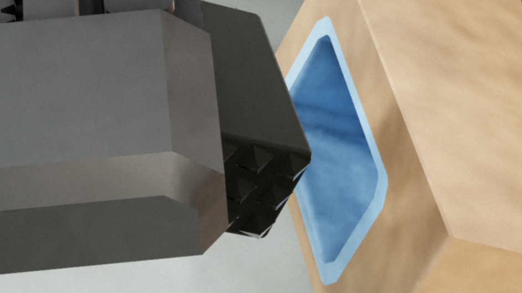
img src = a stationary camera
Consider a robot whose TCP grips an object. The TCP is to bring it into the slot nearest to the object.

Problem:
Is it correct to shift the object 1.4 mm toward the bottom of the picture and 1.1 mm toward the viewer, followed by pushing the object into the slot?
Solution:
Not yet. Tilt the object's tail end 3° away from the viewer, pivoting on its leading end. Then make that move, and push it straight in.
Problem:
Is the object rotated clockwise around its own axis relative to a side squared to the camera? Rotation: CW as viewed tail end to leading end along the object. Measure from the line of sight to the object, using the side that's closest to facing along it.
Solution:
yes
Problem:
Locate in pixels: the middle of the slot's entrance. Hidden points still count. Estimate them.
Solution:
[326, 145]
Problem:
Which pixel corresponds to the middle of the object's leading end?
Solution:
[263, 123]
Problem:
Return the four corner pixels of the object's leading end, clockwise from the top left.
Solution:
[260, 11], [317, 158], [267, 243], [216, 93]
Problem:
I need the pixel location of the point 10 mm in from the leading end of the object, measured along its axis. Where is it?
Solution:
[230, 116]
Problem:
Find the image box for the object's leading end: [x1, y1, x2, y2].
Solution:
[216, 11, 317, 243]
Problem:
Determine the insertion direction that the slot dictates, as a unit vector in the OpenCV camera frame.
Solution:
[0.89, 0.22, 0.40]
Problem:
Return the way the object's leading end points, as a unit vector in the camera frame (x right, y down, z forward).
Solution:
[0.88, 0.19, 0.44]
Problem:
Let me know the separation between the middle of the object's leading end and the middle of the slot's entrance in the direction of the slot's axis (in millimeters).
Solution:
18.5 mm
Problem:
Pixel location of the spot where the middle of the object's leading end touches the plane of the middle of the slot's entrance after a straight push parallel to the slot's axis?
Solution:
[325, 139]
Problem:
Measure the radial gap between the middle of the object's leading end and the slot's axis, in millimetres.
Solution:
1.8 mm
